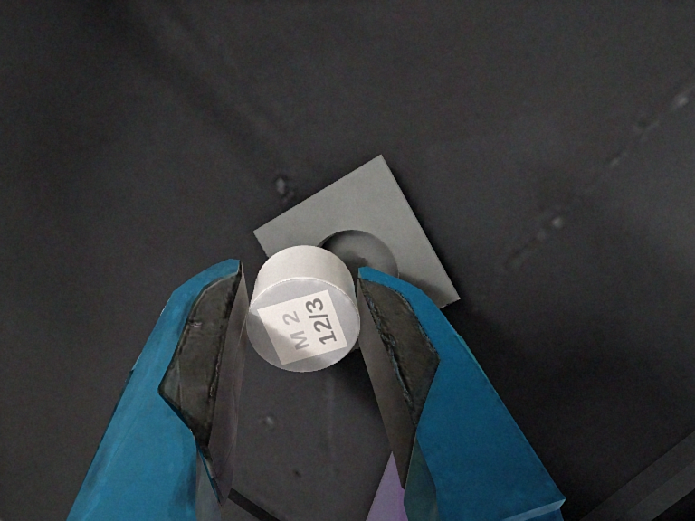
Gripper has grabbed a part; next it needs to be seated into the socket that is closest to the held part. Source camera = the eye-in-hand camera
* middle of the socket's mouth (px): [351, 276]
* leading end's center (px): [305, 291]
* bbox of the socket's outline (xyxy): [306, 229, 398, 321]
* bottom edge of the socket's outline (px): [351, 321]
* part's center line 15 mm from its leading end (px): [304, 310]
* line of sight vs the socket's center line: 12°

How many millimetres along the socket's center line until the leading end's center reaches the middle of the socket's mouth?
Unclear from nearly end-on: about 8 to 25 mm. A side view would settle it.
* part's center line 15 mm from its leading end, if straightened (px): [294, 299]
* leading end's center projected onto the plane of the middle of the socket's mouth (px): [315, 282]

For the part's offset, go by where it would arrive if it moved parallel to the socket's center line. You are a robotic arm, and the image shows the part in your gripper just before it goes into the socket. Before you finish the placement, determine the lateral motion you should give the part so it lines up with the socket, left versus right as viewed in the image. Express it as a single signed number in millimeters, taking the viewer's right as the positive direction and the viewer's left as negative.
+17.3 mm

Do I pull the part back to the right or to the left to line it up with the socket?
right

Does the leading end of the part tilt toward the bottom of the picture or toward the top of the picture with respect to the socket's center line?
up

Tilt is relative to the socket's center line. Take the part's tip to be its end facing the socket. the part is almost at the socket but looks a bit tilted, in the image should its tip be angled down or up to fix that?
its tip should be angled down.

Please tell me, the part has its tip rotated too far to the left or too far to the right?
Too far to the left.

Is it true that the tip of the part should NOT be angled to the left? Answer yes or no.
yes

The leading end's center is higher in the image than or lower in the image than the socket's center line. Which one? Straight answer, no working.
lower
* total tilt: 21°
